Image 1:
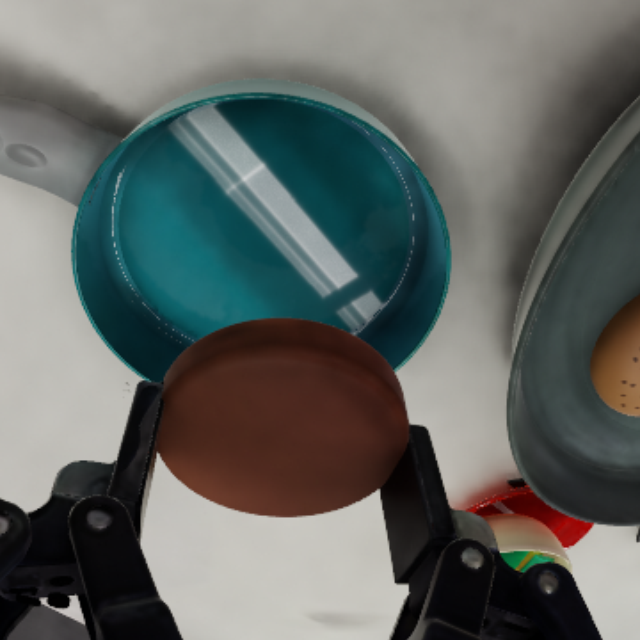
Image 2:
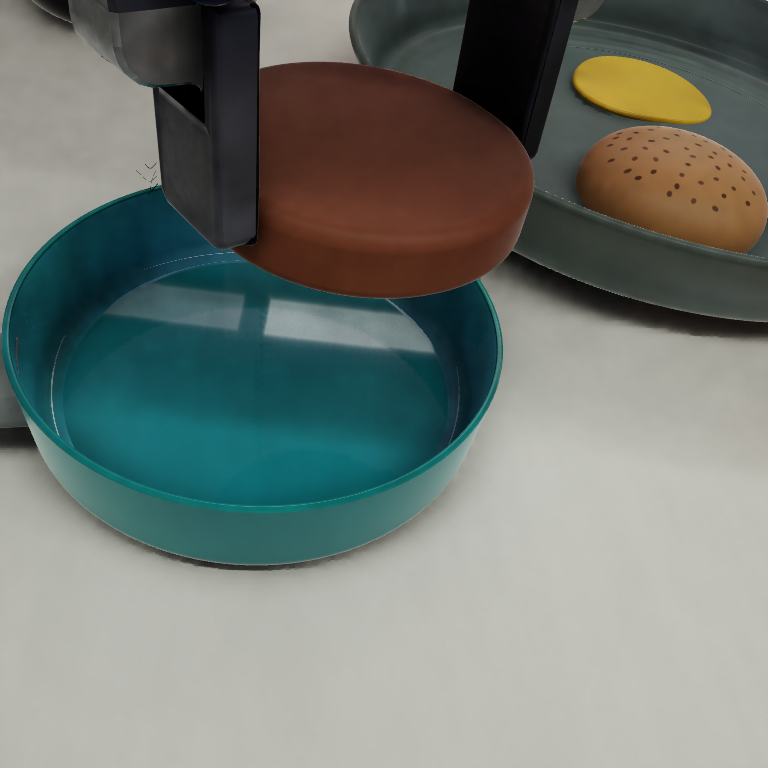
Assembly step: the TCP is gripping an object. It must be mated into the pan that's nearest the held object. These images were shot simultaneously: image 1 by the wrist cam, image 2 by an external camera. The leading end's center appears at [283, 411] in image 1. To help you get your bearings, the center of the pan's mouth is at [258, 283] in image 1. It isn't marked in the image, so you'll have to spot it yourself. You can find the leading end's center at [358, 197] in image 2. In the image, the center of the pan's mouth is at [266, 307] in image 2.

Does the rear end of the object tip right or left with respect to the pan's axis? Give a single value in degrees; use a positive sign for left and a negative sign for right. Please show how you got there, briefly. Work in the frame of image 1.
Leading end at [283, 411]
10 mm back along its center line: [282, 440]
If it were straight, that would be at [282, 440]
The difference has a component of 0.1 px left
At about 4.01 px/mm, that's 0.1 / 4.01 = 0.0 mm
Its rear end leans asin(0.0 / 10) = 0° that way
Answer: 0
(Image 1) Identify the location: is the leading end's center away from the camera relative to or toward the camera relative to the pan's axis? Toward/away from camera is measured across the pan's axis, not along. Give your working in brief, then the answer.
Image 1: leading end at [283, 411], pan at [258, 283]
Image 2: leading end at [358, 197], pan at [266, 307]
Let g be the gap along the axis, d the offset away from image 1's camera, and s the offset to the right in image 1
s ≈ 8.7 mm
In image 1 it looks 32.6 mm out along the axis: 0.56 g + 0.82 d - 0.04 s = 32.6
In image 2 it looks 22.9 mm out along the axis: 0.75 g - 0.48 d + 0.45 s = 22.9
Solving: g = 35.5 mm, d = 15.9 mm
Answer: away
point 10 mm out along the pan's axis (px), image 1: [256, 304]
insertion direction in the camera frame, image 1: [0.04, -0.59, 0.81]
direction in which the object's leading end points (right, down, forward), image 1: [0.04, -0.59, 0.80]
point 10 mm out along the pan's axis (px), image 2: [267, 274]
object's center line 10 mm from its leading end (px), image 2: [364, 152]
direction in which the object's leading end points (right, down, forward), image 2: [-0.15, 0.68, 0.72]
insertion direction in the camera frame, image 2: [-0.14, 0.68, 0.72]
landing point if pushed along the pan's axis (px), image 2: [340, 327]
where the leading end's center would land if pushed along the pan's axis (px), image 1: [285, 327]
